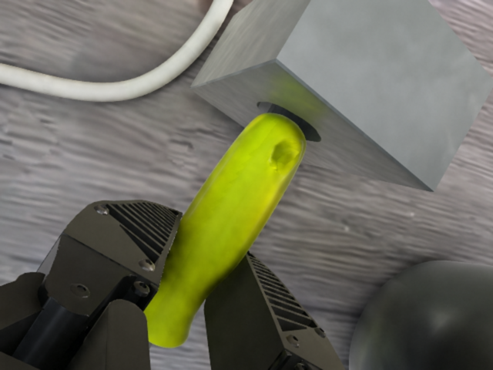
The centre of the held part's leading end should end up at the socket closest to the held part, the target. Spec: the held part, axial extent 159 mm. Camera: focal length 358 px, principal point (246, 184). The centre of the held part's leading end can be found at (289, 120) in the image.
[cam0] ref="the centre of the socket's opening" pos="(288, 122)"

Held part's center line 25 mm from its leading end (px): (250, 180)
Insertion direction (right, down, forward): [0.51, -0.86, 0.05]
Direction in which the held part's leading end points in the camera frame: [0.55, -0.84, -0.05]
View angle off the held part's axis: 81 degrees
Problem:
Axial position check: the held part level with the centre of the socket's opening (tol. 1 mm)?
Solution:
Yes
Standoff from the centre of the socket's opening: 0.6 mm
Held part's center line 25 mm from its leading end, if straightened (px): (253, 181)
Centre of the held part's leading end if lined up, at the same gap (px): (287, 123)
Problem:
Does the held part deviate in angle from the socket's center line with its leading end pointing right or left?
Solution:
Right
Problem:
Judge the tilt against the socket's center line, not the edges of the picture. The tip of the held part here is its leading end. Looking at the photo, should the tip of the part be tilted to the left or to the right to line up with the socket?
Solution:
To the left.
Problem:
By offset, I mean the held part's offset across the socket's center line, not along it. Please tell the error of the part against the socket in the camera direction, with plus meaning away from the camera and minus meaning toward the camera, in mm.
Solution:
-4.4 mm
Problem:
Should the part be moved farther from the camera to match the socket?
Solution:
Yes
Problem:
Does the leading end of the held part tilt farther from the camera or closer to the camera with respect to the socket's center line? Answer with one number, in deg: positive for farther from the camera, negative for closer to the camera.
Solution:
-5
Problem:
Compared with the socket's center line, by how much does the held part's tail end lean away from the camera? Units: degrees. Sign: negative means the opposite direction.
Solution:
5
